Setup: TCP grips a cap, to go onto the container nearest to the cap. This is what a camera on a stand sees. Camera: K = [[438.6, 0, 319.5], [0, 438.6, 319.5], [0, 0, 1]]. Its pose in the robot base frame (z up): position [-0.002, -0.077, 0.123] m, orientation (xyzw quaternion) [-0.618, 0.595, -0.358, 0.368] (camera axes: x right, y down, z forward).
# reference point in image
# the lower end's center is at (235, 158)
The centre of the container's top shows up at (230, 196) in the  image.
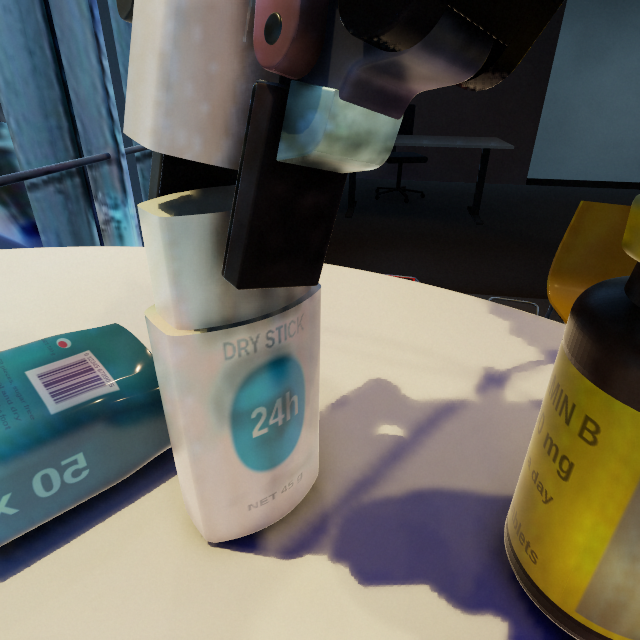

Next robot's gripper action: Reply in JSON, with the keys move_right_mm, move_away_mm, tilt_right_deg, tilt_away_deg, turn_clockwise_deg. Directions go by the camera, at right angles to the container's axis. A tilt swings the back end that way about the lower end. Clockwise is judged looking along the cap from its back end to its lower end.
{"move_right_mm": -2.0, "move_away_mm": -0.5, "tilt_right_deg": -16, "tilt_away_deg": 1, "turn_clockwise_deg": 0}

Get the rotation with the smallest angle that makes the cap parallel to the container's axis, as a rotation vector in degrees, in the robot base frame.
[-15, -3, 0]

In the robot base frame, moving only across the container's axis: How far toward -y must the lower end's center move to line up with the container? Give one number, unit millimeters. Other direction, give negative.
-1.9

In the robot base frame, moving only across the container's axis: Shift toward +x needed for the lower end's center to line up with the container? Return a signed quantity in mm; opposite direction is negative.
-0.9

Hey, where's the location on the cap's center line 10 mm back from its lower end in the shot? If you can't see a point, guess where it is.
(244, 111)

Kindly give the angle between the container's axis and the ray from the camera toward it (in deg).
78

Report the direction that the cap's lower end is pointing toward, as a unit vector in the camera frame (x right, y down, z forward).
[-0.27, 0.86, 0.42]

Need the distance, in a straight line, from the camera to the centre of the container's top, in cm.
10.9 cm

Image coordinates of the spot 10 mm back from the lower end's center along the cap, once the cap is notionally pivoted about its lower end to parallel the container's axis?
(231, 109)

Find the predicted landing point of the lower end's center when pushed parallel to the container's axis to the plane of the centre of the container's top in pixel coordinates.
(238, 195)

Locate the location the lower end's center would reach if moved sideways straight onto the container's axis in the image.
(226, 158)

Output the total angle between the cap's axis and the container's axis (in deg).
16
